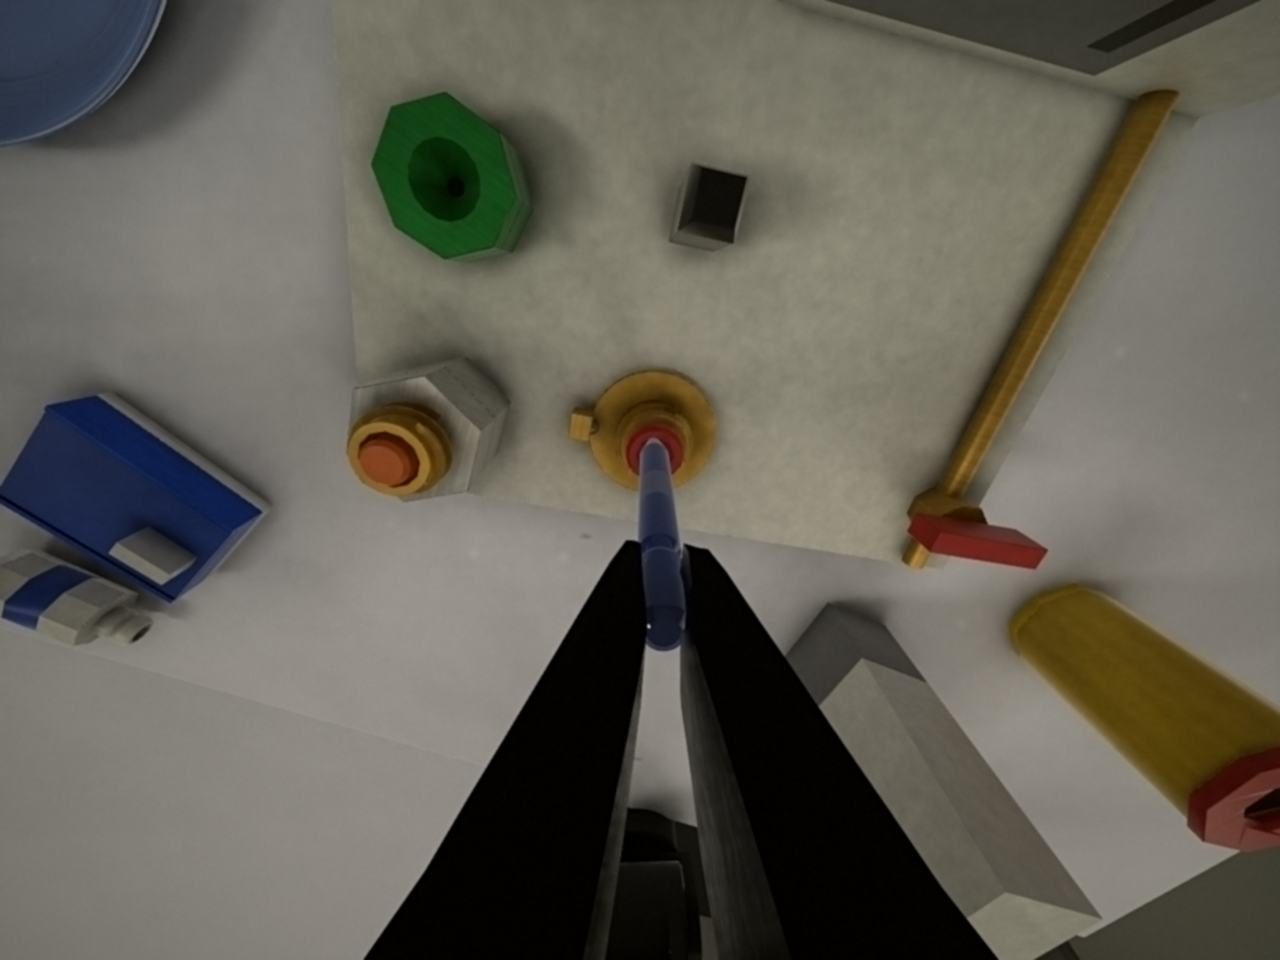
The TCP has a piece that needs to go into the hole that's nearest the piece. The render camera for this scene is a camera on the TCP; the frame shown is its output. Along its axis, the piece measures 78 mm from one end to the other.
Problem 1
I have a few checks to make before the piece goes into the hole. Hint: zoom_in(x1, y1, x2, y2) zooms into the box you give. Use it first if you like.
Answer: zoom_in(570, 370, 700, 500)
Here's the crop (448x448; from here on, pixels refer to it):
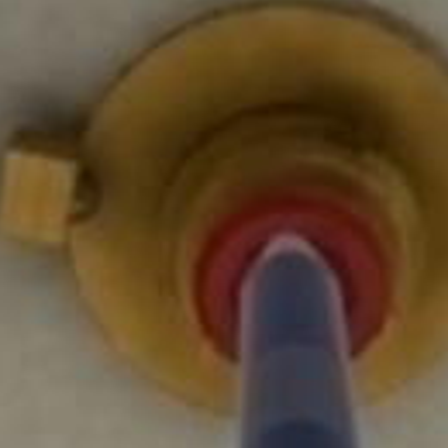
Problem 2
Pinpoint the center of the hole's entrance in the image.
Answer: (292,295)
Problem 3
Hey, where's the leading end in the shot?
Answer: (288,251)
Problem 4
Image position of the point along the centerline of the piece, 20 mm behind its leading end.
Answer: (293,342)
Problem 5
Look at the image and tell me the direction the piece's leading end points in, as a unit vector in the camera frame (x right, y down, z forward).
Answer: [0.01, -0.41, 0.91]
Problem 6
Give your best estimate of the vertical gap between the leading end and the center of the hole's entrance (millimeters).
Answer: 3.8
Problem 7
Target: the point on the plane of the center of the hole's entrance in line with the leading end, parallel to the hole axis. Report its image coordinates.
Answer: (286,237)
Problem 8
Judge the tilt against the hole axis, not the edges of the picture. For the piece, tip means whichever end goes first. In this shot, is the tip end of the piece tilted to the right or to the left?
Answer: It's tilted to the right.
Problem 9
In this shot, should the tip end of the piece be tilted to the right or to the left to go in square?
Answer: It should be tilted to the left.
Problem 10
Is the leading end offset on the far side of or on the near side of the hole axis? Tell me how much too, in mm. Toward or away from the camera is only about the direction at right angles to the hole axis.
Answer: 5.4 mm to the near side
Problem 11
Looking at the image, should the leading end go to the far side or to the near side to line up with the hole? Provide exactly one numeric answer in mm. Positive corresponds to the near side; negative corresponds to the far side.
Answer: -5.4
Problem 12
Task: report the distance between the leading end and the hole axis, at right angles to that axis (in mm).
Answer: 5.4
